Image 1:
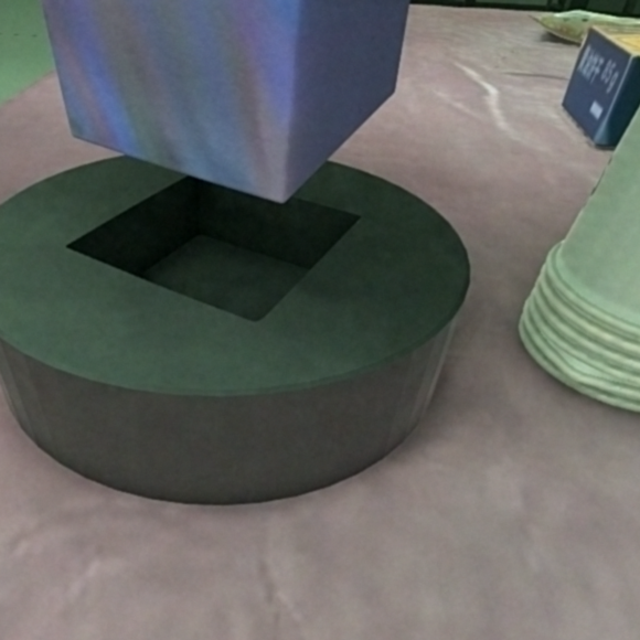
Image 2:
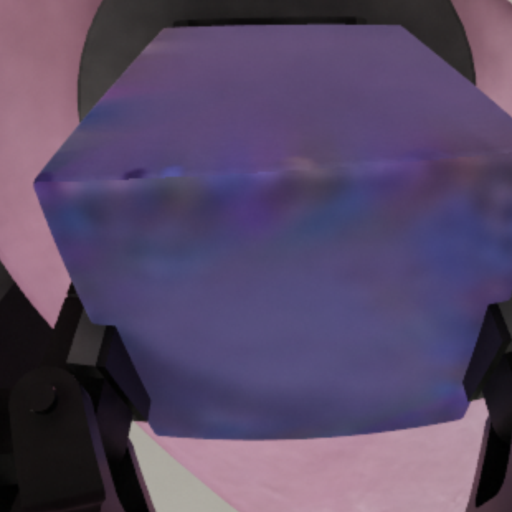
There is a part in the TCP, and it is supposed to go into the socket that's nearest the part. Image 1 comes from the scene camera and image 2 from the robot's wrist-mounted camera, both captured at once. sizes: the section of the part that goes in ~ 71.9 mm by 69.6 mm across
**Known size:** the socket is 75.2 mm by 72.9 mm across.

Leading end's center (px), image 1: [240, 116]
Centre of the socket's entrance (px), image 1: [221, 231]
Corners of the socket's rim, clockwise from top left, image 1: [54, 247], [197, 170], [369, 217], [256, 322]
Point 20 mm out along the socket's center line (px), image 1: [220, 168]
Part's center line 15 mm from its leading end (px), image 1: [238, 55]
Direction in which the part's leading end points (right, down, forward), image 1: [0.02, 0.63, 0.77]
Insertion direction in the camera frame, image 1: [-0.03, 0.71, 0.71]
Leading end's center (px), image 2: [288, 142]
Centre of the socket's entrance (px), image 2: [274, 118]
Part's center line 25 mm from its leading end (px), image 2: [290, 187]
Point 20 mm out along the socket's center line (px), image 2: [273, 136]
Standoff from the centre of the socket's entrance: 34.5 mm
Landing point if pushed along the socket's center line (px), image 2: [288, 110]
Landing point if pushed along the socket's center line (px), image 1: [239, 232]

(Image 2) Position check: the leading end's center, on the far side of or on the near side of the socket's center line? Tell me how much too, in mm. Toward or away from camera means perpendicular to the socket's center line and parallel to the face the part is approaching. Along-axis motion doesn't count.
3.4 mm to the near side

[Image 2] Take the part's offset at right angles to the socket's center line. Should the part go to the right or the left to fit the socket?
It should go to the left.

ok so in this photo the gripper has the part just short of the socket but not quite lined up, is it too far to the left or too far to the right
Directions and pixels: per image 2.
too far to the right

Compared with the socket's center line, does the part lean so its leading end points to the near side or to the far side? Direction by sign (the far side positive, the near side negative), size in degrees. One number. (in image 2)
-6

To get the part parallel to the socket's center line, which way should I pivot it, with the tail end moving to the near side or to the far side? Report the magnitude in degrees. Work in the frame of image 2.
6° to the near side

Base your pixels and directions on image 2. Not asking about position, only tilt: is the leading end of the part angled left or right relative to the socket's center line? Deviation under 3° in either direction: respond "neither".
neither
